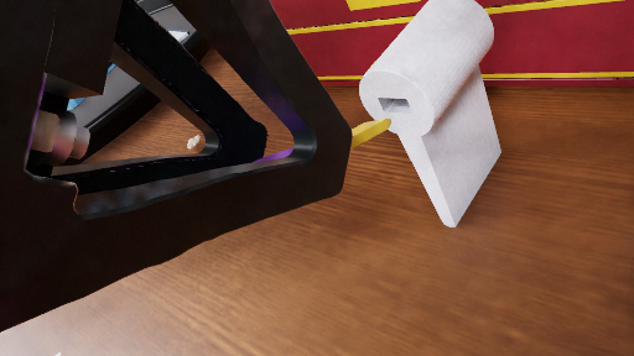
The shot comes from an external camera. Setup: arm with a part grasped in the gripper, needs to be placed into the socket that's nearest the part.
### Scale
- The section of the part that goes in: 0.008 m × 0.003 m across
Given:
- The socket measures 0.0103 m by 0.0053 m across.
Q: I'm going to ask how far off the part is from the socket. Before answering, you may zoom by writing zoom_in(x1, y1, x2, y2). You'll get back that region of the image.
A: zoom_in(320, 60, 450, 190)
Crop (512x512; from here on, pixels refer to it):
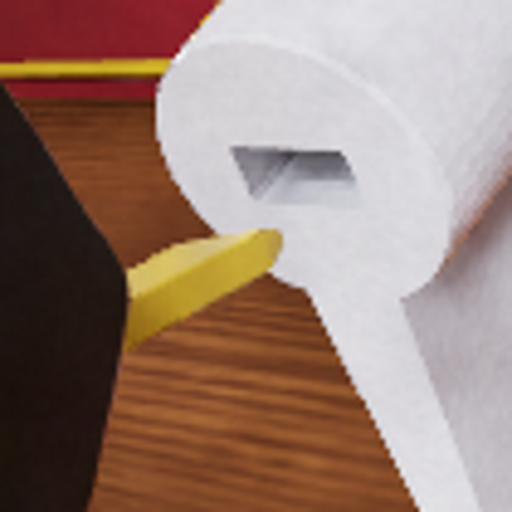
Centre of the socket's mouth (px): x=297, y=177
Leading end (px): x=249, y=243
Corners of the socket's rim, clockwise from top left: x=227, y=145, x=343, y=151, x=368, y=210, x=253, y=202
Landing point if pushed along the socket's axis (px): x=298, y=181
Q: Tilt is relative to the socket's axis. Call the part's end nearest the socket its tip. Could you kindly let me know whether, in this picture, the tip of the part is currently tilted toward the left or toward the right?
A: The tip is tilted toward the right.
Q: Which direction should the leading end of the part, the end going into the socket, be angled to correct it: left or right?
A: left
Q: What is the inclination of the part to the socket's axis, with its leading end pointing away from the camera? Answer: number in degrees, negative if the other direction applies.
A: 17
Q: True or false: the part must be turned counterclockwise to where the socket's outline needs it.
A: False
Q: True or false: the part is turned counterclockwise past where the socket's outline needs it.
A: True
